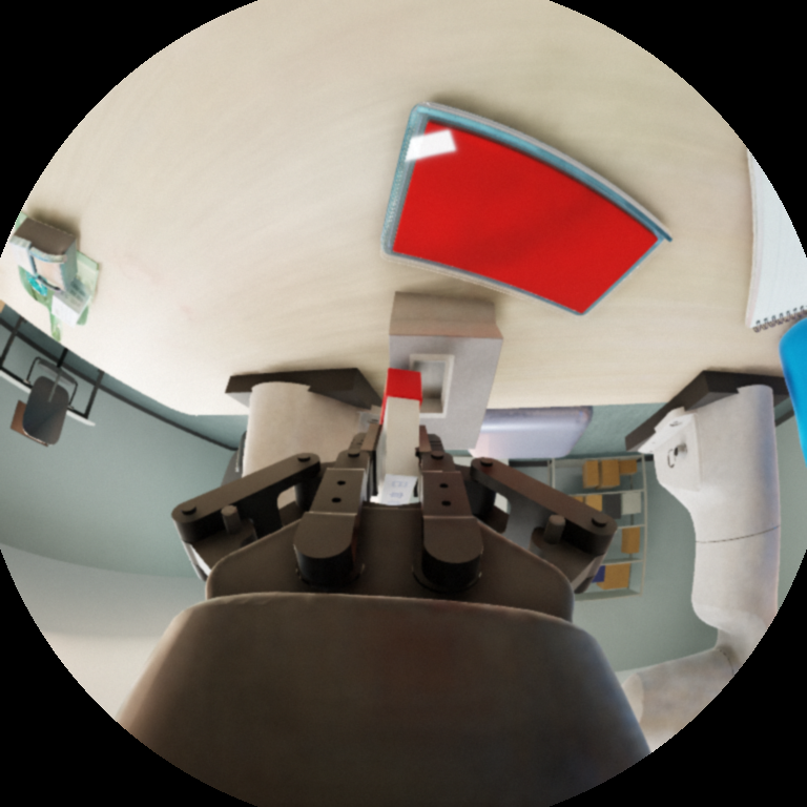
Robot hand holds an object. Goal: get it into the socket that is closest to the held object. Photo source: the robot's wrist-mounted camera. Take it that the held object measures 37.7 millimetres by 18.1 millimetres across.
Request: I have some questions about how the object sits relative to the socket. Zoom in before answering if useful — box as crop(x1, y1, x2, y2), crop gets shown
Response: crop(290, 300, 500, 510)
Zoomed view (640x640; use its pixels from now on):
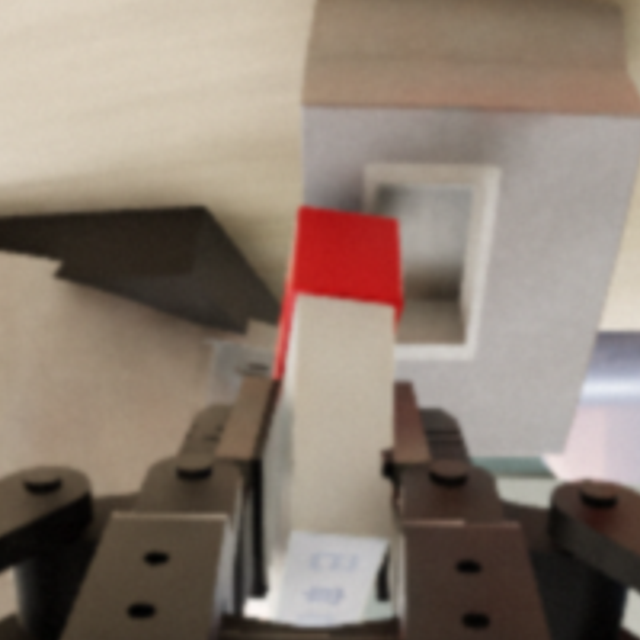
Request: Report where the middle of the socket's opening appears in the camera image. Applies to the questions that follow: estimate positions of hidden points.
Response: (424, 270)
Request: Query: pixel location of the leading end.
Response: (333, 290)
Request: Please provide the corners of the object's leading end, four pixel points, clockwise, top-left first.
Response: (298, 204), (399, 218), (363, 364), (275, 354)
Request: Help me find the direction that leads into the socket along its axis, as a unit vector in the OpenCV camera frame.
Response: [0.00, -0.67, 0.74]
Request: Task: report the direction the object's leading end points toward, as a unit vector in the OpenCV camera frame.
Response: [0.01, -0.68, 0.73]
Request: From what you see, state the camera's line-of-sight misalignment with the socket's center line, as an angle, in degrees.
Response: 39 degrees
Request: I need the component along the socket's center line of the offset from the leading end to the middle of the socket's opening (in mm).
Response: 4.2 mm
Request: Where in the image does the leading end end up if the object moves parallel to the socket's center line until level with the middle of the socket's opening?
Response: (333, 276)
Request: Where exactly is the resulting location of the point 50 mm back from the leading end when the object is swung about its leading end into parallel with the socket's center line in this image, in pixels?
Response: (328, 508)
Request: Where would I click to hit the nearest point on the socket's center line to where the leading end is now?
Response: (425, 284)
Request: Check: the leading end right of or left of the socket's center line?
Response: Left
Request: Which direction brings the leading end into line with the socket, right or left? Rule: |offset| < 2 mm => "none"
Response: Right
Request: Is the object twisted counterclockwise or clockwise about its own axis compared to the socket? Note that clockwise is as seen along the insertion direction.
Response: Clockwise
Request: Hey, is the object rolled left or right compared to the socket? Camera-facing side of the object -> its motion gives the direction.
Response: Right
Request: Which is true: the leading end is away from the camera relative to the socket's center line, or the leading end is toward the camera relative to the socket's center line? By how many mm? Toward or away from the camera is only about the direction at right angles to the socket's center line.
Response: Away, 0.8 mm
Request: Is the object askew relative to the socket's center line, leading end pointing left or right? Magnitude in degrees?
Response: 0 degrees
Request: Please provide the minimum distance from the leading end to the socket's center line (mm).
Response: 17.6 mm
